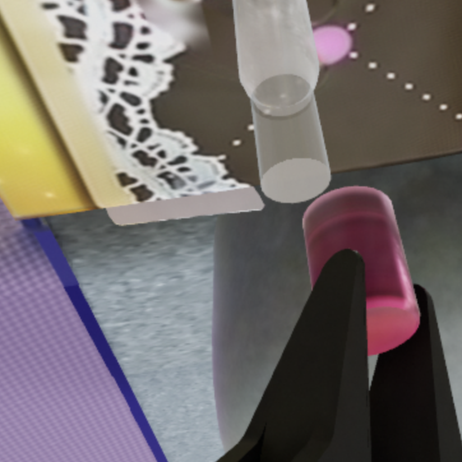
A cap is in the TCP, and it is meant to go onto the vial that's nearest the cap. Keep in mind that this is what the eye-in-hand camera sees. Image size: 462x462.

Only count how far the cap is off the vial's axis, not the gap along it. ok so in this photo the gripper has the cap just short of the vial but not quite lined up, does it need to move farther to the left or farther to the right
farther to the left
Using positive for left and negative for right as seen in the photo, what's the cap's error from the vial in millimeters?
-8.0 mm
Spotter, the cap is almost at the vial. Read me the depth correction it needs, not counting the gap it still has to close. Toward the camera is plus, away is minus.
+9.1 mm
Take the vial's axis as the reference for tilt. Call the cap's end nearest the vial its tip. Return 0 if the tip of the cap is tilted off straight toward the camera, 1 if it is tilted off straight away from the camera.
1
